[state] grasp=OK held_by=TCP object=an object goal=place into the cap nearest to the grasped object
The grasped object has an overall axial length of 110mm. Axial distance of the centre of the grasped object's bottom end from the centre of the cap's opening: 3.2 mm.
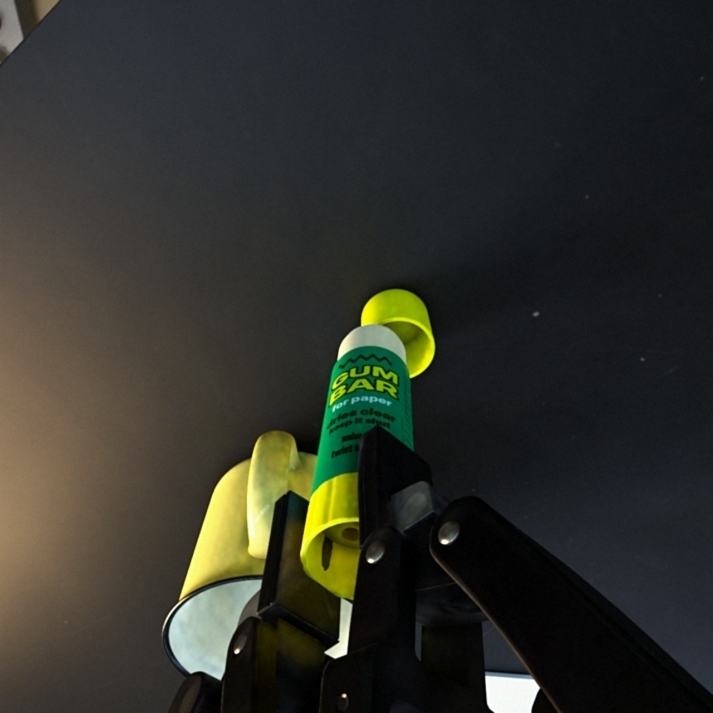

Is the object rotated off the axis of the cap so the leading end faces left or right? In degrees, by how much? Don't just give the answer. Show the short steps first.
Leading end at (372, 350)
50 mm back along its center line: (368, 421)
If it were straight, that would be at (375, 426)
The difference has a component of 6.7 px left
At about 2.95 px/mm, that's 6.7 / 2.95 = 2.3 mm
Its tail end leans asin(2.3 / 50) = 3° that way, so its leading end points right
Answer: 3 degrees right

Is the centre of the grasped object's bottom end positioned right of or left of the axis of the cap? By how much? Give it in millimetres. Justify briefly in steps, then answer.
Leading end at (372, 350), cap at (398, 350)
Gap along the axis ≈ 3.2 mm
Pushed straight in, it lands at (372, 346)
Its miss has a component of 25.3 px left
Scale that way ≈ 2.4 px/mm
Offset = 25.3 / 2.4 = 10.5 mm
Answer: 10.5 mm left

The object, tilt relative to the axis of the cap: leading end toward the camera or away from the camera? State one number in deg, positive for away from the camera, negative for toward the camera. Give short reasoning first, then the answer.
If it were straight, the object would be seen about 31° from end-on
It's seen about 29° from end-on
Its tail end leans 31 - 29 = 2° toward the camera, so its leading end points away from the camera
Answer: +2

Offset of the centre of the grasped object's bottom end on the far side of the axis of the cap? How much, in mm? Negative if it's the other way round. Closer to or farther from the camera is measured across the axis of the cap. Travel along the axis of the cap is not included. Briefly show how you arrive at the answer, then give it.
Leading end at (372, 350), cap at (398, 350)
Gap along the axis ≈ 3.2 mm
Pushed straight in, it lands at (372, 346)
Its miss has a component of 5.5 px toward the camera
Scale that way ≈ 2.05 px/mm
Offset = 5.5 / 2.05 = 2.7 mm
Answer: -2.7
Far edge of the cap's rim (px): (399, 377)
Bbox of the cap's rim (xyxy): [364, 320, 431, 377]
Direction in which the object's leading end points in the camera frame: [0.05, -0.49, 0.87]
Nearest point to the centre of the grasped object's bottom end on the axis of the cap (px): (398, 354)
